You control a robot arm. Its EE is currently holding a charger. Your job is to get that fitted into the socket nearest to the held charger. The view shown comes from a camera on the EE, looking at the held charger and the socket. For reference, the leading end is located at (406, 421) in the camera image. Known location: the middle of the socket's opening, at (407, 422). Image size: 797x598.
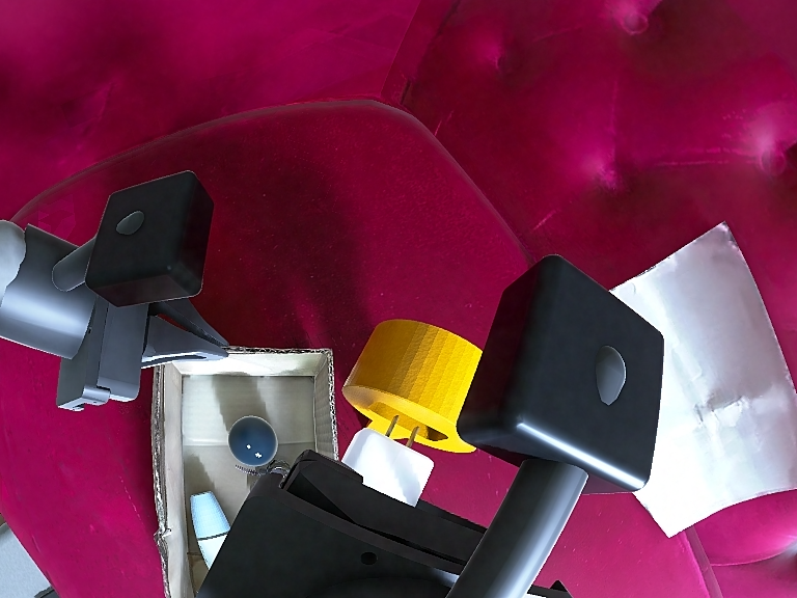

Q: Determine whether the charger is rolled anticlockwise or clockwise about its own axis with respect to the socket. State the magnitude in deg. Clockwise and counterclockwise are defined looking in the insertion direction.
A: 1° clockwise
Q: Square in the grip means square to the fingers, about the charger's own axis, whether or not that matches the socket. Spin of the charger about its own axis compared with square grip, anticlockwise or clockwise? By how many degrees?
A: 2° anticlockwise
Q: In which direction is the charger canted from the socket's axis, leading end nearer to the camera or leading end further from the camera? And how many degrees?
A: 3° further
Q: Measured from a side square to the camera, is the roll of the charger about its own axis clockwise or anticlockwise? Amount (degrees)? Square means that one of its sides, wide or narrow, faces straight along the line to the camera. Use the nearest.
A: 13° clockwise
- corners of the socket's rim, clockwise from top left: (366, 408), (377, 399), (452, 437), (432, 442)
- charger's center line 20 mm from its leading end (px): (391, 454)
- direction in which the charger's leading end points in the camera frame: [0.41, -0.74, 0.54]
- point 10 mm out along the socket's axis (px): (399, 438)
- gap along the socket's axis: 2.8 mm
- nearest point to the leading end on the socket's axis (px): (405, 427)
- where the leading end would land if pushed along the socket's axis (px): (409, 417)
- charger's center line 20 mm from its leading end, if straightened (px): (391, 455)
